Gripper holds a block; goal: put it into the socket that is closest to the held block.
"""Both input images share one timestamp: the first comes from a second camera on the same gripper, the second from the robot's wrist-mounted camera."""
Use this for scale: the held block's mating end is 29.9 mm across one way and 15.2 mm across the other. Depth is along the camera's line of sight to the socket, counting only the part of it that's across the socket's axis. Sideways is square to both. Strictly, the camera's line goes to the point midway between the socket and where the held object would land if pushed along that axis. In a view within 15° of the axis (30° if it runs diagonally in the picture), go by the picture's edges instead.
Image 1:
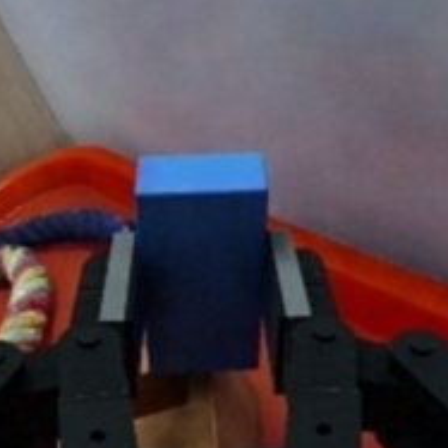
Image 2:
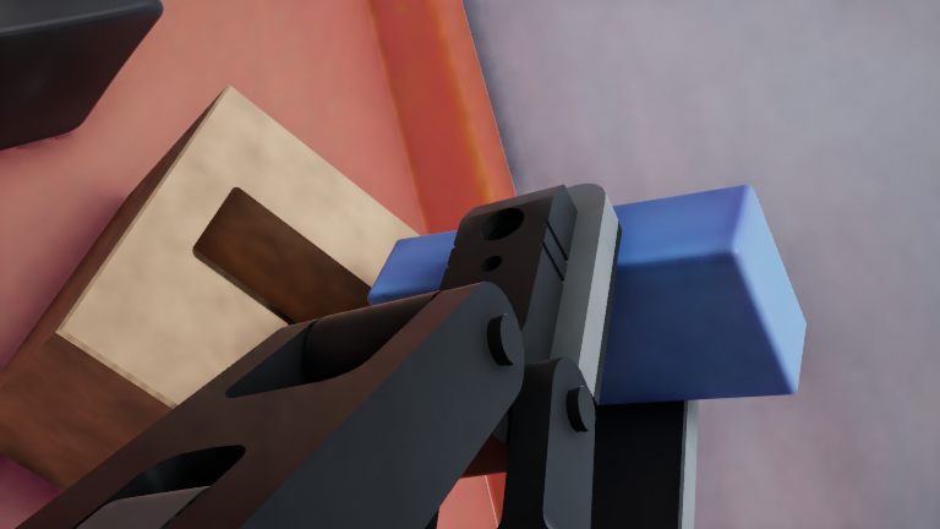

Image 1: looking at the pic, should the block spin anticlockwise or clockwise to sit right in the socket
anticlockwise

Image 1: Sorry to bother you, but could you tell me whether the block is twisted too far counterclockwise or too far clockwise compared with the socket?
Clockwise

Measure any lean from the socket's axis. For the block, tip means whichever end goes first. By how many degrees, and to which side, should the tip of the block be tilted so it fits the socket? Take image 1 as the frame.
19° to the right

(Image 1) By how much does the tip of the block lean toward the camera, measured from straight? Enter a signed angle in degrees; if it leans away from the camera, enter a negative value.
-12°

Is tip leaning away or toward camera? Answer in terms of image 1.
away

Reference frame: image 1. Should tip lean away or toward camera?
toward

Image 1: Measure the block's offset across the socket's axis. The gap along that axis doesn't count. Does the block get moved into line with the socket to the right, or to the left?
left
